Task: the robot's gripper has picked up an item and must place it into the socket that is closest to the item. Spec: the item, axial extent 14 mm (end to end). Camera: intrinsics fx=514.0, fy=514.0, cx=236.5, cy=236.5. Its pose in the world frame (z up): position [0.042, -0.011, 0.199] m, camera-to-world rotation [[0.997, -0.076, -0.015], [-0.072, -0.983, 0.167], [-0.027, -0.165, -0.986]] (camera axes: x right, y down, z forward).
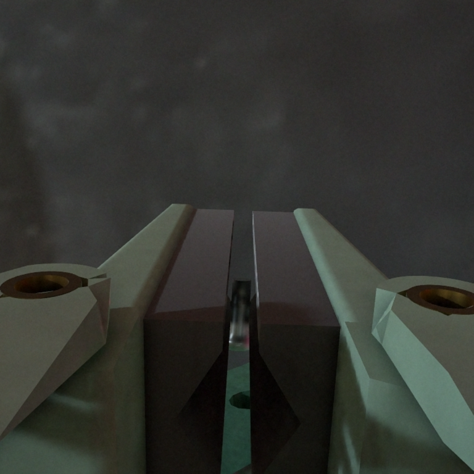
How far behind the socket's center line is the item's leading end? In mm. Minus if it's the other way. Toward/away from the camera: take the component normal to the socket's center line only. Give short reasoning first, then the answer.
Leading end at (238, 348), socket at (250, 399)
Gap along the axis ≈ 9.8 mm
Pushed straight in, it lands at (242, 396)
Its miss has a component of 3.5 px away from the viewer
Scale that way ≈ 2.2 px/mm
Offset = 3.5 / 2.2 = 1.6 mm
Answer: 1.6

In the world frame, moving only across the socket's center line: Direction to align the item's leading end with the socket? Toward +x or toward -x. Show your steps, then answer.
Move to the right ≈ 1.6 mm, along [1.00, 0.01, -0.02]
Move away from the viewer ≈ -1.6 mm, along [-0.02, 0.28, -0.96]
x: 1.6 × 1.0 + -1.6 × -0.02 = 1.6 mm
Answer: +x

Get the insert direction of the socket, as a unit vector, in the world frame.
[0.00, -0.96, -0.28]

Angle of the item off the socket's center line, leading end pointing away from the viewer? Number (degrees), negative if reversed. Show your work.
Leading end at (238, 348)
10 mm back along its center line: (240, 297)
If it were straight, that would be at (234, 297)
The difference has a component of 0.3 px away from the viewer
At about 1.22 px/mm, that's 0.3 / 1.22 = 0.2 mm
Its rear end leans asin(0.2 / 10) = 1° that way, so its leading end points toward the viewer
Answer: -1

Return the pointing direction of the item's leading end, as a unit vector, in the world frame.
[-0.13, -0.96, -0.25]

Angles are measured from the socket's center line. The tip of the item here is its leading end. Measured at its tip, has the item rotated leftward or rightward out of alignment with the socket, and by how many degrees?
Leftward, 7°

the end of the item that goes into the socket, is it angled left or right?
left

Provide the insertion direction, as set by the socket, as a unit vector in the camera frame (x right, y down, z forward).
[0.08, 0.99, 0.12]

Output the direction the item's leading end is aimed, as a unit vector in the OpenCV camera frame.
[-0.05, 0.99, 0.09]

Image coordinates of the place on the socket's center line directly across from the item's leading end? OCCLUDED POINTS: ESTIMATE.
(246, 350)
